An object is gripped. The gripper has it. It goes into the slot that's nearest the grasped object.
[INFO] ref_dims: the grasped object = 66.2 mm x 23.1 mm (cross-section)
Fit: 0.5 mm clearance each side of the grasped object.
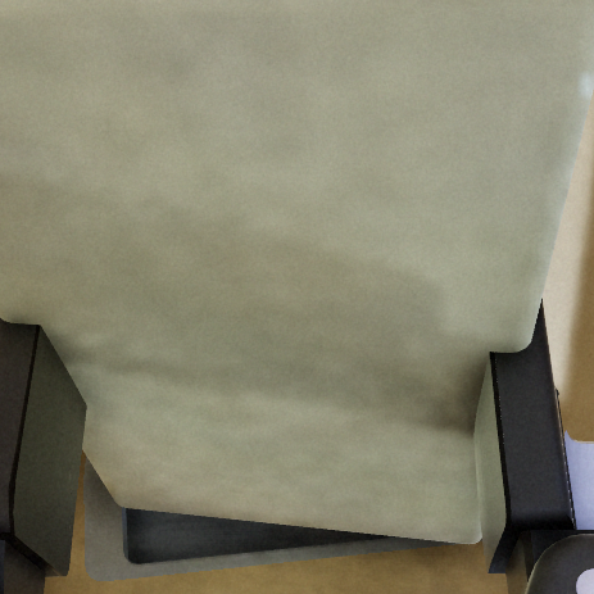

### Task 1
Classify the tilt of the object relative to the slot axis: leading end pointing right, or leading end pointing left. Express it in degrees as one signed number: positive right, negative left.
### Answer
8

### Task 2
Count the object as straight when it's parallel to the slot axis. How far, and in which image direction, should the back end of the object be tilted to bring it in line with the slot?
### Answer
8° to the right

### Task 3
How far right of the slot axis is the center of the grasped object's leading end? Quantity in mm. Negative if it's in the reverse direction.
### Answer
-0.4

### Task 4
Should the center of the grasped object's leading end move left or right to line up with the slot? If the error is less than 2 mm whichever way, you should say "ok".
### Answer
ok

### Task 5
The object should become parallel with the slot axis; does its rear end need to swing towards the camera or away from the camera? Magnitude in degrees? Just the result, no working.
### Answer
away, 2°

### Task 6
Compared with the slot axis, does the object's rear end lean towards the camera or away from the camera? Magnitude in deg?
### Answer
towards, 2°

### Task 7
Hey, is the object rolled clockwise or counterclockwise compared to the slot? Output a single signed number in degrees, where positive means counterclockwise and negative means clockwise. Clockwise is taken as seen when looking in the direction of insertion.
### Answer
-15

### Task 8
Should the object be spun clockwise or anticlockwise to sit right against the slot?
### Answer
anticlockwise

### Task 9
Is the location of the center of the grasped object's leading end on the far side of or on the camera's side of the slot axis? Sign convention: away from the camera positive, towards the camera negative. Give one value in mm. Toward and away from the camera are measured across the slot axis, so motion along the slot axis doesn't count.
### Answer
0.3

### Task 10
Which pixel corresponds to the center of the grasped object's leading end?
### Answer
[299, 469]

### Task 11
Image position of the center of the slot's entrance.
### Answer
[299, 485]

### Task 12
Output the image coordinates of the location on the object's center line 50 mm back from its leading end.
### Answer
[271, 323]

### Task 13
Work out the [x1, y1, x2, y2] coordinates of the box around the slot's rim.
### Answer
[118, 412, 489, 565]

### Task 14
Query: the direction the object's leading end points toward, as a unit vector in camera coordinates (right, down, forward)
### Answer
[0.13, 0.55, 0.82]

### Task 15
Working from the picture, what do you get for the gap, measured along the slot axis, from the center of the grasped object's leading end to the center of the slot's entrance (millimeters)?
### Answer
5.9 mm

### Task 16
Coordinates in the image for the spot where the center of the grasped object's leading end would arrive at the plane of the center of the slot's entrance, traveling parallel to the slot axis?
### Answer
[297, 483]

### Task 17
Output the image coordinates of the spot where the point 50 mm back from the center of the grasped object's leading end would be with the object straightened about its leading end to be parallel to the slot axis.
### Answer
[320, 316]
